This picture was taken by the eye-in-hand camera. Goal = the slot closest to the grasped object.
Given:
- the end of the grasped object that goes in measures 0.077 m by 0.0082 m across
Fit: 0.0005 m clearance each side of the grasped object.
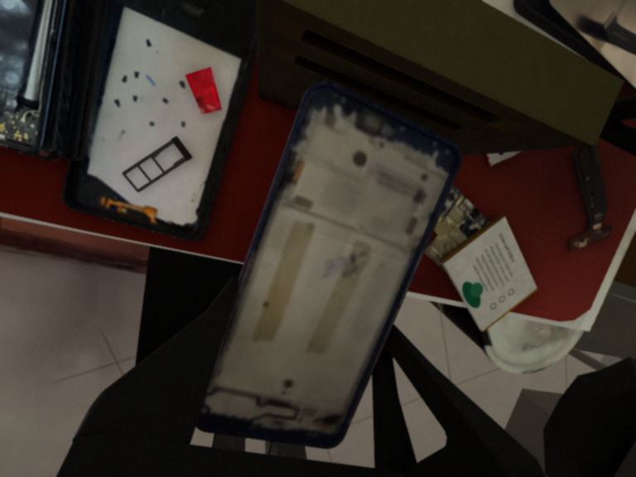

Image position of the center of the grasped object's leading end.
(394, 114)
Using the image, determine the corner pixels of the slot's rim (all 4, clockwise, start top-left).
(296, 54), (466, 127), (453, 130), (293, 63)
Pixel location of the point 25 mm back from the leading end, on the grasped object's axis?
(372, 170)
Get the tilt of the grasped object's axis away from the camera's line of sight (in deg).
71.1°
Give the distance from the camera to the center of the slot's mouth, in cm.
14.1 cm
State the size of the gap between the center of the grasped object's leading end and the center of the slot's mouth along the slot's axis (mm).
4.9 mm
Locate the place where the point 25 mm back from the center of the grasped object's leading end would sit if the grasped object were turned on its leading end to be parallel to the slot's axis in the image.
(375, 171)
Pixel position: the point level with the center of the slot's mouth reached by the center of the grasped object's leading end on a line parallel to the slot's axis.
(398, 102)
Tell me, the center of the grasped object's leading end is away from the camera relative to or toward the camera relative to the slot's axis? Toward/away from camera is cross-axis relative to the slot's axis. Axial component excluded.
away
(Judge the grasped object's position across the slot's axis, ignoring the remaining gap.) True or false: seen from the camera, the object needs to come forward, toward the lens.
True
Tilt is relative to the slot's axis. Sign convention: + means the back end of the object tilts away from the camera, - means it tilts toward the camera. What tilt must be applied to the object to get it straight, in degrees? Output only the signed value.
+2.2
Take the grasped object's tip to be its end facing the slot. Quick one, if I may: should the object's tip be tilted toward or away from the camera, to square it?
Toward
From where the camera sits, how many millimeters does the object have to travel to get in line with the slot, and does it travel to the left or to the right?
6.7 mm, to the left
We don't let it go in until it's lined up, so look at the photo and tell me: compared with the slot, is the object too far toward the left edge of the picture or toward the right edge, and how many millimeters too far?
Toward the right edge, 6.7 mm
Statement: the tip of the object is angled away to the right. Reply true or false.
true
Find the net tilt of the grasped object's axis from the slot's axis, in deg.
3.8°
